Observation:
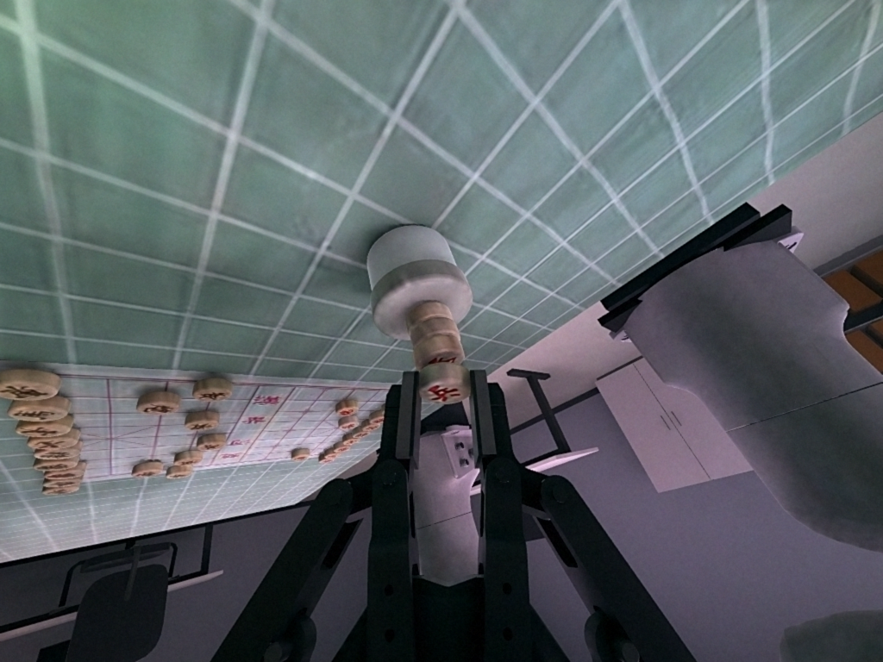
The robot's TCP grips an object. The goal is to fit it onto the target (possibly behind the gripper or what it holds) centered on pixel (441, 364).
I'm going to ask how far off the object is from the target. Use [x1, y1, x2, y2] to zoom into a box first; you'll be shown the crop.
[380, 320, 480, 420]
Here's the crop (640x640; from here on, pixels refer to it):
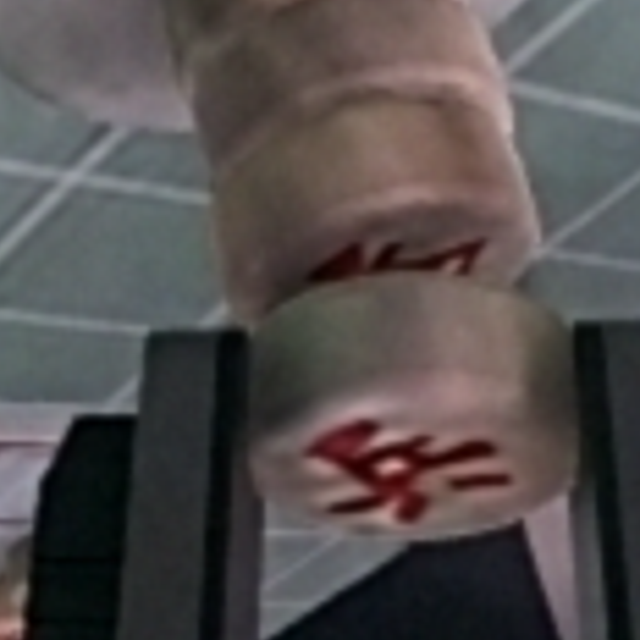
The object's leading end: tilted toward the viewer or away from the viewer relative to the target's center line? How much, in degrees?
7° away
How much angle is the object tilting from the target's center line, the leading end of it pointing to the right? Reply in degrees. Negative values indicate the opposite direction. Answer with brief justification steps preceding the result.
Leading end at (411,350)
10 mm back along its center line: (414,474)
If it were straight, that would be at (448,474)
The difference has a component of 32.8 px to the left
At about 13.98 px/mm, that's 32.8 / 13.98 = 2.3 mm
Its rear end leans asin(2.3 / 10) = 13° that way, so its leading end points to the right
Answer: 13
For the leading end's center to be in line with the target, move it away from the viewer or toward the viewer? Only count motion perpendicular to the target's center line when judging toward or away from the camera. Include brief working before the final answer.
Leading end at (411,350), target at (390,284)
Gap along the axis ≈ 6.8 mm
Pushed straight on, it lands at (387,270)
Its miss has a component of 13.7 px toward the viewer
Scale that way ≈ 5.52 px/mm
Offset = 13.7 / 5.52 = 2.5 mm
Answer: Away
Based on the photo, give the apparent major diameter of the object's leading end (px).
335
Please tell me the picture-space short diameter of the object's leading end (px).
165
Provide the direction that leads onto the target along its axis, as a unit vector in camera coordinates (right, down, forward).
[-0.26, -0.82, 0.51]
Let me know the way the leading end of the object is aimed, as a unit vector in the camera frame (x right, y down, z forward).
[-0.01, -0.80, 0.60]
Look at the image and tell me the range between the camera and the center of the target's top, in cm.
15.0 cm
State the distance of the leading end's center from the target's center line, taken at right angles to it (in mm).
2.5
